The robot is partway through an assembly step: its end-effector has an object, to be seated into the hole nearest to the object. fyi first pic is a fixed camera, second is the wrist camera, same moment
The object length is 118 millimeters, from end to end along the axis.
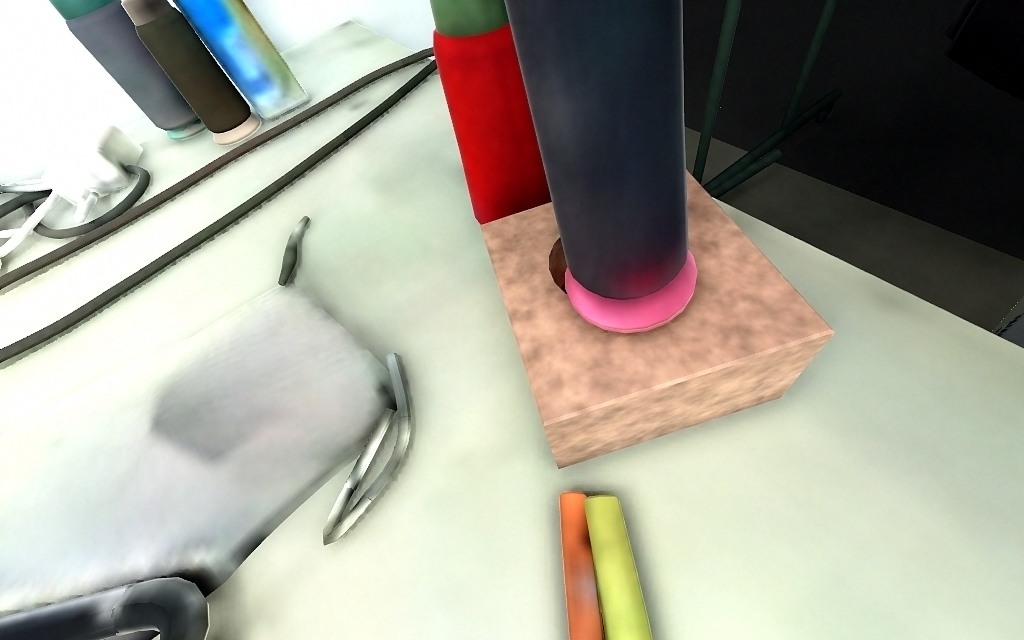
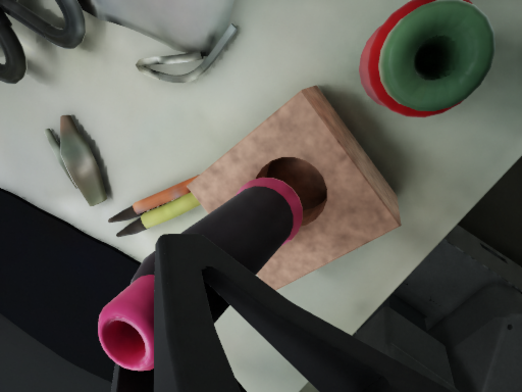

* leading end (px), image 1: (628, 280)
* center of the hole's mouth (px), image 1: (606, 258)
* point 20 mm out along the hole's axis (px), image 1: (606, 214)
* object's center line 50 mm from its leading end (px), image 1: (613, 139)
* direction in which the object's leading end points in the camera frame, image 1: [0.29, 0.56, 0.78]
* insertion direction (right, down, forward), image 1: [0.19, 0.56, 0.80]
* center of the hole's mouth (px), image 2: (289, 193)
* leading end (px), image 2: (268, 211)
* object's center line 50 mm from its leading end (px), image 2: (230, 245)
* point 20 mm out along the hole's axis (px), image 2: (279, 207)
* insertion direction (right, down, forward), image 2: [0.31, -0.34, 0.89]
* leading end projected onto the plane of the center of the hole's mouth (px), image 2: (269, 209)
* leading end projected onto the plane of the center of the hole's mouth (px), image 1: (627, 288)
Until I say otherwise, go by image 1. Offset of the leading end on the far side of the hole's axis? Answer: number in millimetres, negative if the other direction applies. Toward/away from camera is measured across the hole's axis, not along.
-13
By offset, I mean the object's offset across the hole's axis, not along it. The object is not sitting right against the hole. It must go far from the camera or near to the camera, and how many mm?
Far from the camera, by 13 mm.
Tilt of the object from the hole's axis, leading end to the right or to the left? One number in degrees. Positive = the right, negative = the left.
6
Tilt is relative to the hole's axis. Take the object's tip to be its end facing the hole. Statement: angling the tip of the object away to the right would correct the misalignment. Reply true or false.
false
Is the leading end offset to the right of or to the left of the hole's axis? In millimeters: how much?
right, 7 mm
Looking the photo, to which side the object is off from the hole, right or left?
Right
